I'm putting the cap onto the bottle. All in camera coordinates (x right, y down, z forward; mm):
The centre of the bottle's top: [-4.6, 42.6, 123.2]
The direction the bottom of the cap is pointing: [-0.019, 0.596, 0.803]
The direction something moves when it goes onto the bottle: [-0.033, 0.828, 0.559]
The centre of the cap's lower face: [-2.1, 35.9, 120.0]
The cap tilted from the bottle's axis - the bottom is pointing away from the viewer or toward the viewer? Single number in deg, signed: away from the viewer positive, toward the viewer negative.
19
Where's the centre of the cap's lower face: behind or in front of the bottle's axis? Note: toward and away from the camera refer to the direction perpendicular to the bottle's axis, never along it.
behind
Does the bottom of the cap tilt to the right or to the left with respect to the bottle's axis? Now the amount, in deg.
right, 1 deg
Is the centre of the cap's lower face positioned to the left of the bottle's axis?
no
